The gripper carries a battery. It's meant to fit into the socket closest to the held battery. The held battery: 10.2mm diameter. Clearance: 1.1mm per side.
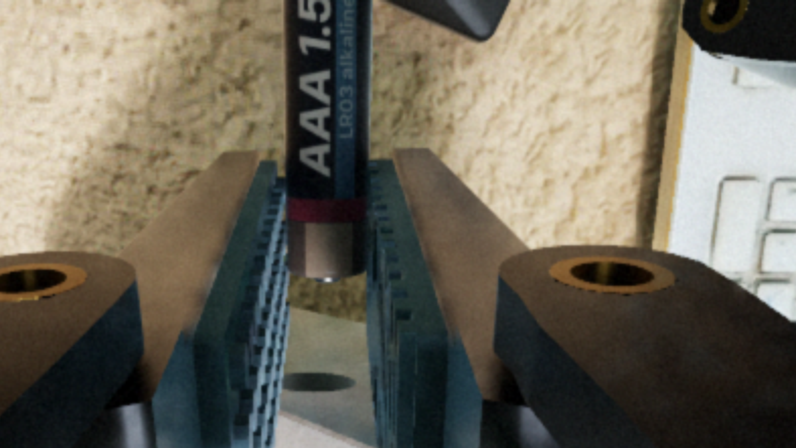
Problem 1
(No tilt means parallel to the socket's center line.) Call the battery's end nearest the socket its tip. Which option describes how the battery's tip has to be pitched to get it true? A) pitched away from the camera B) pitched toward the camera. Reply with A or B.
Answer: B

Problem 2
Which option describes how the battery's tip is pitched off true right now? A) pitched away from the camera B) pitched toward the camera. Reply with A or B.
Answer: A

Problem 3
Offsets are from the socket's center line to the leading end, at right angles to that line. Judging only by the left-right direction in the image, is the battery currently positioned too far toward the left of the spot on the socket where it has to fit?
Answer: No

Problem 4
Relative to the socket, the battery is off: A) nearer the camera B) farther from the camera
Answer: A
